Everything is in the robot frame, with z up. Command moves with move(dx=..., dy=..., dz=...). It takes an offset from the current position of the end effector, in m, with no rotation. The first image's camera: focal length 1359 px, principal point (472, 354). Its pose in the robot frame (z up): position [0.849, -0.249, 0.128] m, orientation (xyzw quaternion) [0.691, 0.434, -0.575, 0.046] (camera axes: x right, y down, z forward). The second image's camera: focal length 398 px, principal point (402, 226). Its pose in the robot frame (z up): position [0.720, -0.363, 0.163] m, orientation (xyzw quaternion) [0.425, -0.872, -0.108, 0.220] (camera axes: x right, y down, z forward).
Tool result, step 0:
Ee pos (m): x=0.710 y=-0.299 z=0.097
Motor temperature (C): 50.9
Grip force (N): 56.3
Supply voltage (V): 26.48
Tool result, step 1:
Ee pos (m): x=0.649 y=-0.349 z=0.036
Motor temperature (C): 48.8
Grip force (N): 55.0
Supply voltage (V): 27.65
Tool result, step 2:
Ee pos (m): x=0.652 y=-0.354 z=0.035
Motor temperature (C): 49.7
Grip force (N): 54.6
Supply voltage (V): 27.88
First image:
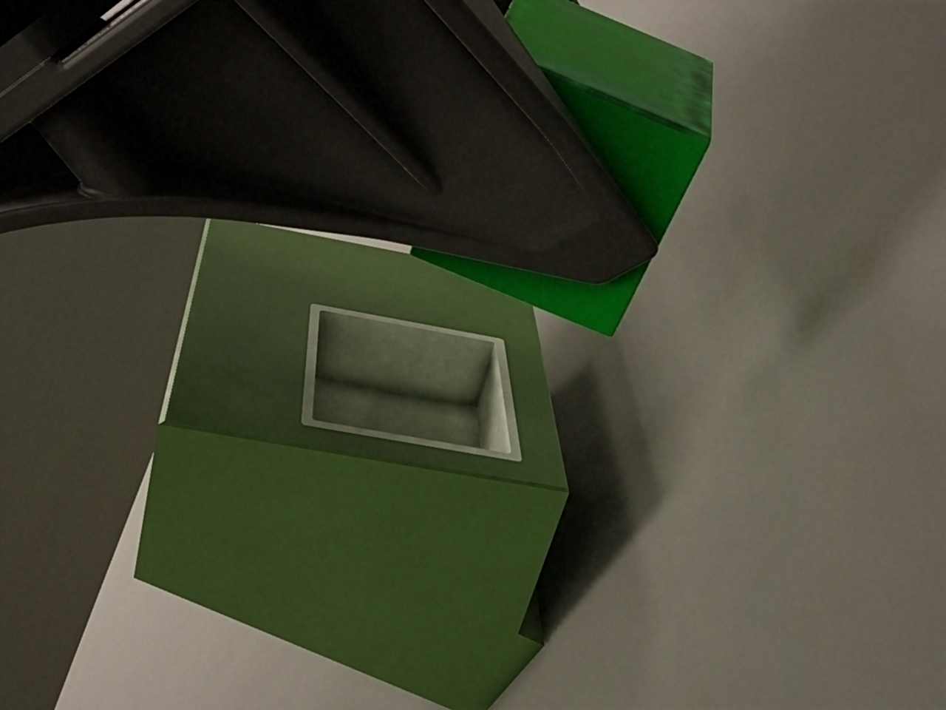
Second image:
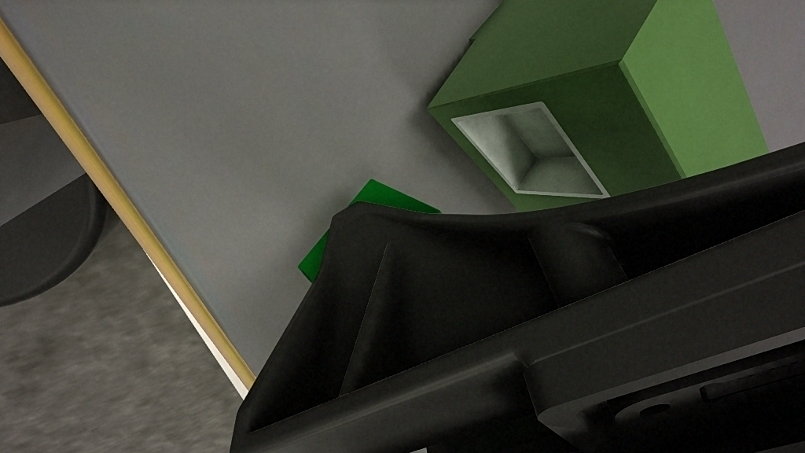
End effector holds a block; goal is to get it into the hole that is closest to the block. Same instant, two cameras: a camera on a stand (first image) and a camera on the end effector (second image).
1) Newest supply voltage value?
27.88 V
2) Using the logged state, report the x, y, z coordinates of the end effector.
x=0.652 y=-0.354 z=0.035
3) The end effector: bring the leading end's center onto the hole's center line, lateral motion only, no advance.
move(dx=-0.008, dy=-0.005, dz=0.012)
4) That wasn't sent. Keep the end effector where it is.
move(dx=0.000, dy=0.000, dz=0.000)
